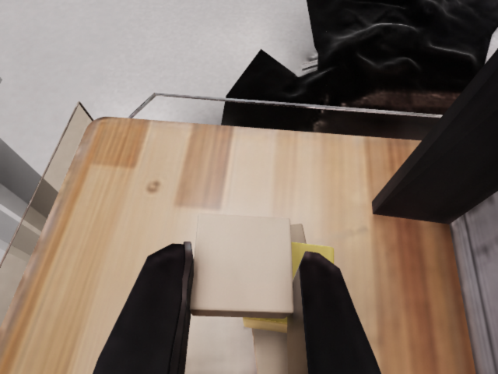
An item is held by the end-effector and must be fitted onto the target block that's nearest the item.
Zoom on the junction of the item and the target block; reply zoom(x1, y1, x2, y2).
zoom(90, 84, 380, 374)
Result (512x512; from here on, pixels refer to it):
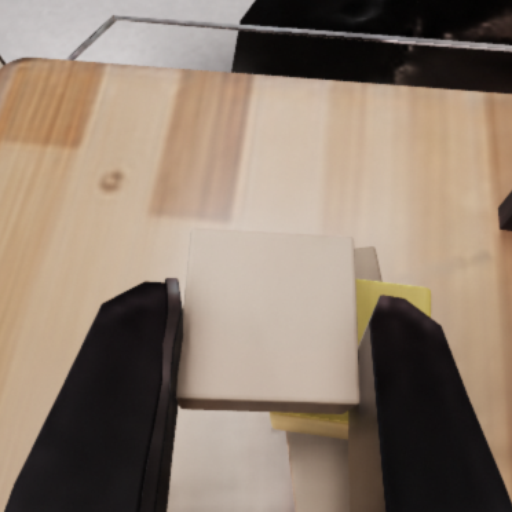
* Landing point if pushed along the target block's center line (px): (265, 332)
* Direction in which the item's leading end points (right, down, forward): [-0.10, 0.46, 0.88]
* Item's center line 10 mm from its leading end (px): (269, 316)
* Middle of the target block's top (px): (353, 346)
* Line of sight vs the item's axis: 14 degrees
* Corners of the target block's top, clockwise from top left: (285, 267), (433, 285), (431, 435), (266, 412)
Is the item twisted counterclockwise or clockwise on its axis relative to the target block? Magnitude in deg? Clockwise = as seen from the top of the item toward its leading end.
Counterclockwise, 6 degrees
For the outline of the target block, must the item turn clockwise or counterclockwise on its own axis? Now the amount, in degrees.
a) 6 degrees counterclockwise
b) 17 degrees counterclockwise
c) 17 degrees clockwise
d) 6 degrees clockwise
d
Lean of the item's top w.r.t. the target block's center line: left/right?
Right
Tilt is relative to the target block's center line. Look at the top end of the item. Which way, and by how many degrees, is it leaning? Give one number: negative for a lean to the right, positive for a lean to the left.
-6°
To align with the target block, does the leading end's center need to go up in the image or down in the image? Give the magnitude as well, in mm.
Down, 3 mm
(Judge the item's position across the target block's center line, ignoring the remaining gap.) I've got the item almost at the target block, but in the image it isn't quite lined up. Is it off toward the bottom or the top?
top
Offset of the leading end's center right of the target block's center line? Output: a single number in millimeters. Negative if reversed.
-17
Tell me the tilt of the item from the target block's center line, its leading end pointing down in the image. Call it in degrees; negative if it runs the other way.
-1
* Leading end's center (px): (265, 330)
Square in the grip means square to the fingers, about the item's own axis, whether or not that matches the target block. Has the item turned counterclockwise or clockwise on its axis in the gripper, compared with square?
Counterclockwise
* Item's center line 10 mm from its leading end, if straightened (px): (263, 316)
